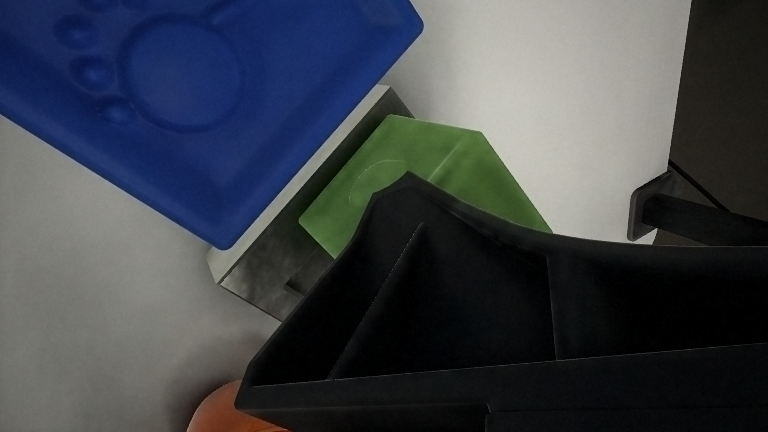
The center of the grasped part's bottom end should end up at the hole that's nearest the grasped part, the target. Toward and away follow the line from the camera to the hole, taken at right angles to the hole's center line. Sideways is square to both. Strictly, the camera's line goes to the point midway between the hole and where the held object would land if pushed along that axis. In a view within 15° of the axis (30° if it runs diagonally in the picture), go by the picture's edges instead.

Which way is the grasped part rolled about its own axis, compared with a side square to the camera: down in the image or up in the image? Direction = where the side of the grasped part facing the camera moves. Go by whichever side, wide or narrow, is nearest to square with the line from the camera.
Up

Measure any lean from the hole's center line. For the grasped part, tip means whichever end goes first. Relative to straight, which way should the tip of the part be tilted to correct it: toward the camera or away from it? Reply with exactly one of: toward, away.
toward

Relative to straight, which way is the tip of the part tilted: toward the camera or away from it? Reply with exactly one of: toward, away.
away

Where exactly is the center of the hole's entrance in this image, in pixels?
[369, 267]

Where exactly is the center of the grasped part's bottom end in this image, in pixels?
[386, 206]

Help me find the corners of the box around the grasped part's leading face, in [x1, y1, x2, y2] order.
[295, 110, 460, 288]

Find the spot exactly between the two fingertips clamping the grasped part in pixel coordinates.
[433, 217]

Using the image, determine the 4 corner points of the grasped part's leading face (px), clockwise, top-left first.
[389, 110], [460, 195], [383, 288], [295, 219]

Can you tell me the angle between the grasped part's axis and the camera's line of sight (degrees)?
34

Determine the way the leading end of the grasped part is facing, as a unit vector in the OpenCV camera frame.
[-0.48, -0.30, 0.83]

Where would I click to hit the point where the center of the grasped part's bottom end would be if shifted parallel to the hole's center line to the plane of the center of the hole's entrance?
[381, 203]
